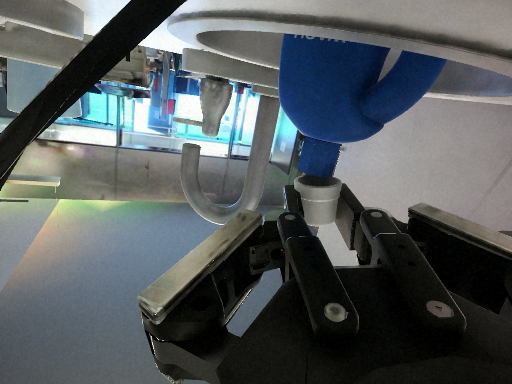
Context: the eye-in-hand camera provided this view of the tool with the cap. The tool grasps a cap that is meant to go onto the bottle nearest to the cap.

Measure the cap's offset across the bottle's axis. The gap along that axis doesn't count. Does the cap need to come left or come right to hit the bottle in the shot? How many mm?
Left, 3.0 mm
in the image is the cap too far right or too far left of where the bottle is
too far right
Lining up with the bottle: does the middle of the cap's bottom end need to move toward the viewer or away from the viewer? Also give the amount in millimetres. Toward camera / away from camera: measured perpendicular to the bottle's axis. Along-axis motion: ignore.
Can't tell exactly from this view: somewhere between 5.0 mm toward and 5.0 mm away. I'd look again from closer, or from another side.
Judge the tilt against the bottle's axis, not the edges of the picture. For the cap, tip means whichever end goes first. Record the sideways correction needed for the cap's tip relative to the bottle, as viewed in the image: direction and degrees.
Right, 11°
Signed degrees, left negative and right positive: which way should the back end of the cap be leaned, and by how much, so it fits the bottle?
-11°
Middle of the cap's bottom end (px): (317, 180)
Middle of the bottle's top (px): (314, 171)
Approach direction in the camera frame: [0.18, -0.93, -0.33]
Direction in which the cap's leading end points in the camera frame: [-0.02, -0.95, -0.32]
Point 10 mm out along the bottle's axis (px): (310, 188)
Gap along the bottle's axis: 3.7 mm
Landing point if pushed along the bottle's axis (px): (319, 173)
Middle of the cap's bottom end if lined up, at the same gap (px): (312, 177)
